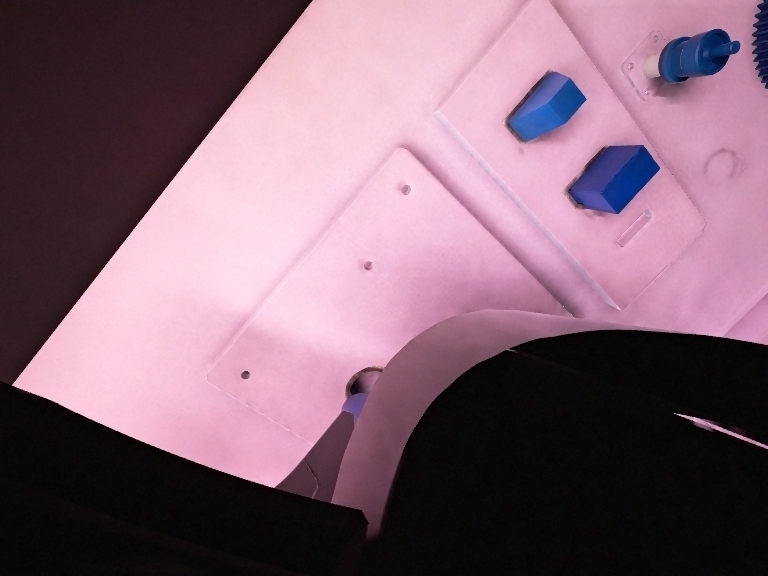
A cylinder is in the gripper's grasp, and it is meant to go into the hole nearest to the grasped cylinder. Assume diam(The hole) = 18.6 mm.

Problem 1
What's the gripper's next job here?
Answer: Swing the cylinder's back end 17° away from the camera, pivoting on its leading end. Shift the cylinder 6.5 mm right and 2.0 mm toward the camera. Then slide it straight in.
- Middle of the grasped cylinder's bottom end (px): [361, 412]
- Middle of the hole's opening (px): [372, 391]
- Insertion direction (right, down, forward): [-0.19, -0.31, 0.93]
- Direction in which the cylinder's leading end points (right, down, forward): [-0.13, -0.02, 0.99]
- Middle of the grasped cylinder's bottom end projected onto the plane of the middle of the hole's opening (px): [358, 400]
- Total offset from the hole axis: 6.8 mm
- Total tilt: 17°
